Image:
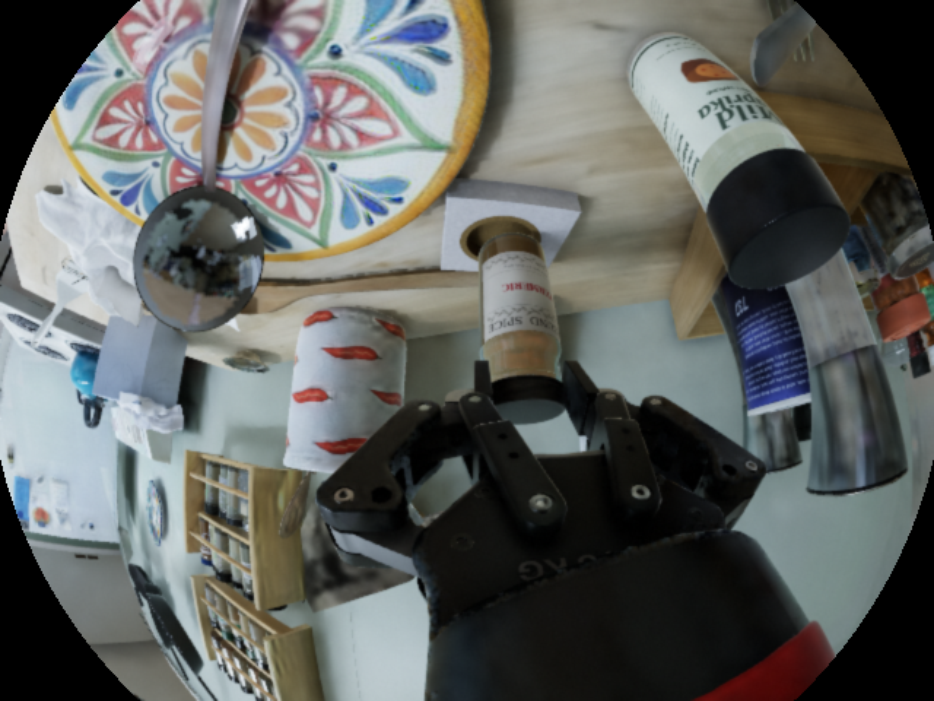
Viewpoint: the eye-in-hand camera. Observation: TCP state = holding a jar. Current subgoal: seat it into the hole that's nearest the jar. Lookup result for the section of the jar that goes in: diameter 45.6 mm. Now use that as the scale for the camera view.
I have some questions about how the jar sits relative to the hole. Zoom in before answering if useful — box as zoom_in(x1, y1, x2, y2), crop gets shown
zoom_in(360, 170, 680, 490)
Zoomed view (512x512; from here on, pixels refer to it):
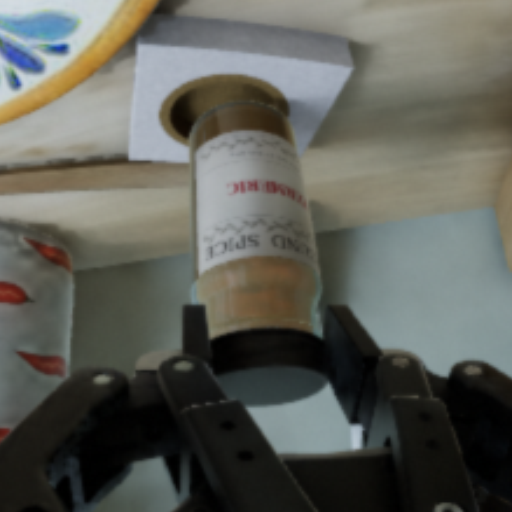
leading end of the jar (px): (241, 137)
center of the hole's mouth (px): (224, 116)
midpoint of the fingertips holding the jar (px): (263, 330)
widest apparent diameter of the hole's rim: 109 px
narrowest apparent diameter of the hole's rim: 65 px
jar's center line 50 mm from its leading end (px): (251, 230)
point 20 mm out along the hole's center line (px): (227, 154)
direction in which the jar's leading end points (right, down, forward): [0.01, -0.87, 0.49]
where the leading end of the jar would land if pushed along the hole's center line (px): (240, 123)
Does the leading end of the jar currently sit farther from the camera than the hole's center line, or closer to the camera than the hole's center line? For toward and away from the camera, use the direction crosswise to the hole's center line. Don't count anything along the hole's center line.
farther
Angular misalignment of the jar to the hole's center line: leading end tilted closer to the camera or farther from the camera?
farther
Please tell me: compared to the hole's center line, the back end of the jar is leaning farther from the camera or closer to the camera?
closer
